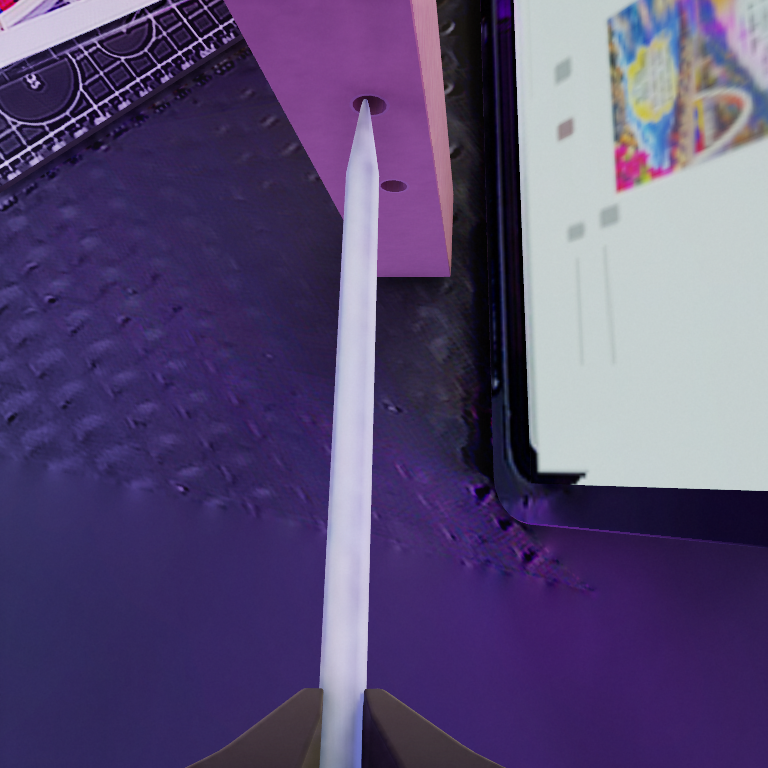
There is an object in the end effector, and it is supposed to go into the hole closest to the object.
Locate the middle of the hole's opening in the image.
(369,105)

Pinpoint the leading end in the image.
(365,100)

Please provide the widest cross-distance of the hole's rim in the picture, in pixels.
34 px

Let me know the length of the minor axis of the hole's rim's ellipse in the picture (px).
19 px

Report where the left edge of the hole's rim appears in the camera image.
(352,104)

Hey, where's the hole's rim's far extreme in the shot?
(369,115)

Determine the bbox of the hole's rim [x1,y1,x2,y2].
[352, 95, 386, 114]

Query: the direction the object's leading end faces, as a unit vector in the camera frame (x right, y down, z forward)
[0.02, -0.93, 0.38]

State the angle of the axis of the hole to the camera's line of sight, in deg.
59°

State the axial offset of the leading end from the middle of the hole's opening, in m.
0.0018 m

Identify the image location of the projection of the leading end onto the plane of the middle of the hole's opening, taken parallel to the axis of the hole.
(365,92)

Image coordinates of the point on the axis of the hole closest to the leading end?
(369,113)

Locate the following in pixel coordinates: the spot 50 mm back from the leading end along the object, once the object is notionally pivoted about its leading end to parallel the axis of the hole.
(352,347)

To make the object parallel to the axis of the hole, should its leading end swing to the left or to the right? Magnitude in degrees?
right, 1°

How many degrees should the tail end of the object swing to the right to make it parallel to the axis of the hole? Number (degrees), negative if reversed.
-1

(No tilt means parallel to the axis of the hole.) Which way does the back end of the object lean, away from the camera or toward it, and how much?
Toward the camera, 15 degrees.

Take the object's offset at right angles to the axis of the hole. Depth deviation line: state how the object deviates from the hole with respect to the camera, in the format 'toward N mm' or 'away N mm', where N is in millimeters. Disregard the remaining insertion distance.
toward 4.7 mm

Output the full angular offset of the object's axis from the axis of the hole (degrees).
15°
